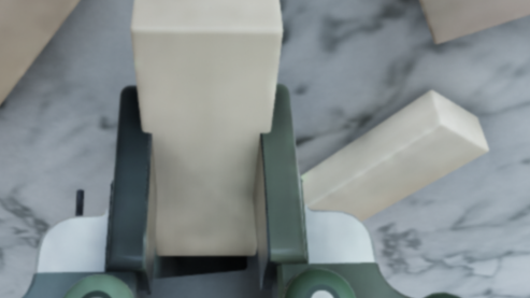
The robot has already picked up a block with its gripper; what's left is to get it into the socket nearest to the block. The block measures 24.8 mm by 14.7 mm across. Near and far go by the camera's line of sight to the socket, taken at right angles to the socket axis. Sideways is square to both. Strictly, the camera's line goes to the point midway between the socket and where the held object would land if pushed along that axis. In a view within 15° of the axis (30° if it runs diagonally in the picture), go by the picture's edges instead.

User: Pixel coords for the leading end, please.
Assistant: [206, 230]

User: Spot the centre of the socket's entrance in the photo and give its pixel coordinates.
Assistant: [198, 246]

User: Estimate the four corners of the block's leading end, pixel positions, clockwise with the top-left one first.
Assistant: [159, 205], [253, 205], [256, 257], [155, 257]

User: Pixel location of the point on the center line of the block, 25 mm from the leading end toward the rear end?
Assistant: [206, 174]

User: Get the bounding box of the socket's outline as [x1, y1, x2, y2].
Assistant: [150, 214, 247, 279]

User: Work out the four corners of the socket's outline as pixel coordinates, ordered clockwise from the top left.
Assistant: [154, 225], [245, 214], [247, 269], [150, 279]

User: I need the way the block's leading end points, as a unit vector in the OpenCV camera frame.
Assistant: [-0.02, 0.70, 0.72]

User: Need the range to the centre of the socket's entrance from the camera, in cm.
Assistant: 17.0 cm

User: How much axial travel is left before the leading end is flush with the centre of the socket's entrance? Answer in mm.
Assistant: 7 mm

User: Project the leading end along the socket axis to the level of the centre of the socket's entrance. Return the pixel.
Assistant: [212, 243]

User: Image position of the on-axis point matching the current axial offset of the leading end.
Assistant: [192, 234]

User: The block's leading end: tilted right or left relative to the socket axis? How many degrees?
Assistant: Left, 13 deg

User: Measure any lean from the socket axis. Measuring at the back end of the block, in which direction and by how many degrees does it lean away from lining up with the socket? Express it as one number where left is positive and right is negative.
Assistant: -13°

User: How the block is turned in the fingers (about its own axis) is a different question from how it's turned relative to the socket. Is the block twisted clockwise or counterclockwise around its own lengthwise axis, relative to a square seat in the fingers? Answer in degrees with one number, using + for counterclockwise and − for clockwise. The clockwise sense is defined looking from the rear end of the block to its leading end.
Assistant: -1

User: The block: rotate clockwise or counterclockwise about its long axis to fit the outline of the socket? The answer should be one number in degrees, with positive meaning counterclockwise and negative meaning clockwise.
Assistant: -1
